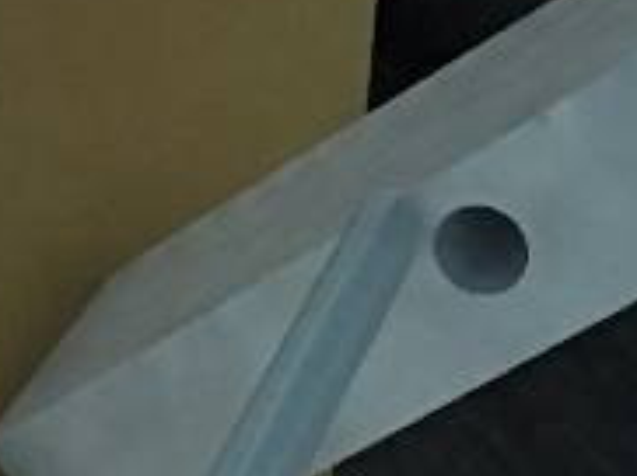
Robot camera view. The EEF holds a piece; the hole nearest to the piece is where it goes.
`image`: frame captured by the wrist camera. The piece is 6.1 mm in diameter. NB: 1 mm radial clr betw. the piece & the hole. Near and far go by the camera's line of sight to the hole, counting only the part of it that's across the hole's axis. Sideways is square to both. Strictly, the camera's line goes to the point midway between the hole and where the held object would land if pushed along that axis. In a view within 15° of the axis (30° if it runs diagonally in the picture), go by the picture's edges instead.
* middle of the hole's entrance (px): (480, 250)
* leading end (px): (391, 223)
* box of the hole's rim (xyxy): [433, 205, 528, 294]
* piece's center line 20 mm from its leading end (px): (332, 333)
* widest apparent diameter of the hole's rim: 98 px
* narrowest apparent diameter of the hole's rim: 87 px
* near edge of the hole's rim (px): (503, 212)
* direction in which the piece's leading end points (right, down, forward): [0.29, -0.57, 0.77]
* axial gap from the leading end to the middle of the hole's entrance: 0 mm
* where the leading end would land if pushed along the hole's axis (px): (392, 222)

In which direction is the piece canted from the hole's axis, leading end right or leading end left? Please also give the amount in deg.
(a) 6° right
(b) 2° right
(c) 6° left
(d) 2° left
d

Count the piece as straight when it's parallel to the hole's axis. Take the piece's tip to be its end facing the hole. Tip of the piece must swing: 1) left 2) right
2
